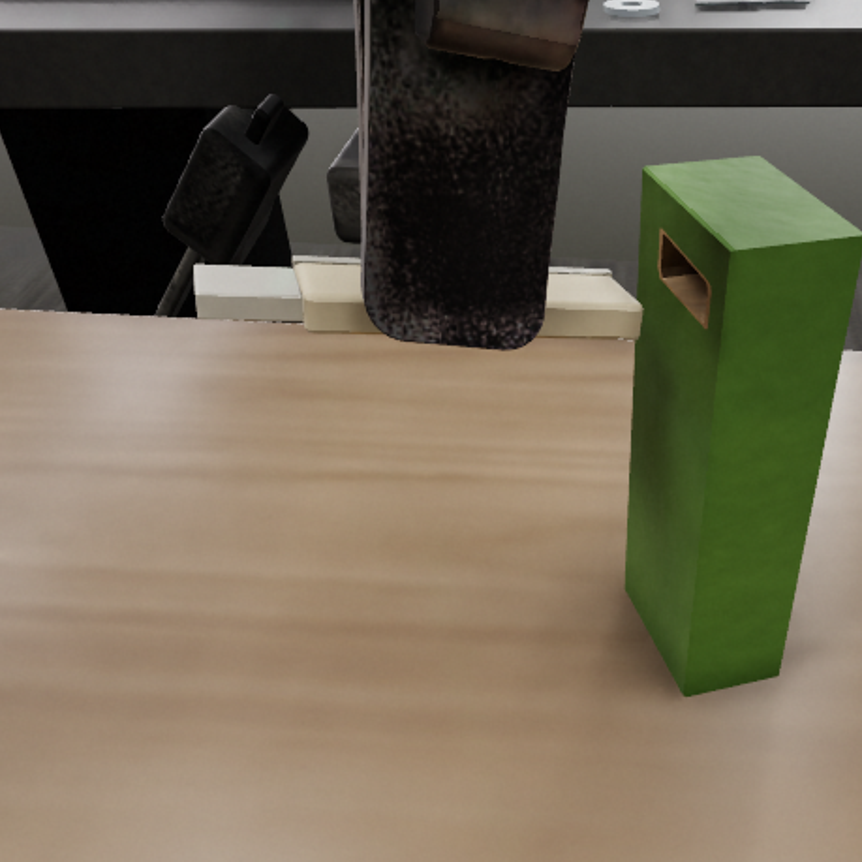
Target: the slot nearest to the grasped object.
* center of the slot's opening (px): (683, 277)
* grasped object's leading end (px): (624, 303)
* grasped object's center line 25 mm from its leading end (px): (446, 298)
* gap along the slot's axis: 6.8 mm
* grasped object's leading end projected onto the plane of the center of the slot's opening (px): (670, 297)
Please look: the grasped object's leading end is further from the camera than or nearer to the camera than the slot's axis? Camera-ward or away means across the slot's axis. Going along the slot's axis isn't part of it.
further
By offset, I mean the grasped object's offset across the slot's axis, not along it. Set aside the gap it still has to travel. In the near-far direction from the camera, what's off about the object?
It's too far from the camera.
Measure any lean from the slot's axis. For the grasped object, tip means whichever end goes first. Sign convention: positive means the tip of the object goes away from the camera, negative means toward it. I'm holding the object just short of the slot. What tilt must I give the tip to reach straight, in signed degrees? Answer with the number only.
-3
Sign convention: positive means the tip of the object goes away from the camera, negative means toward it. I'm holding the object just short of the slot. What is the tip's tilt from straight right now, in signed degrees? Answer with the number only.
3
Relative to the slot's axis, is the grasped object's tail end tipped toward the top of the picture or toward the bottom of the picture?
up
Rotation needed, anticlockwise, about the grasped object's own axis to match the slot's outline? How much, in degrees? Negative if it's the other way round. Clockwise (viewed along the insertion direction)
-6
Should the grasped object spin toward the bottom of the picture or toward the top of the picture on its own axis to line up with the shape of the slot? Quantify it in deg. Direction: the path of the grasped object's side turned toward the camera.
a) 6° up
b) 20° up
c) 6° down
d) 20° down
c
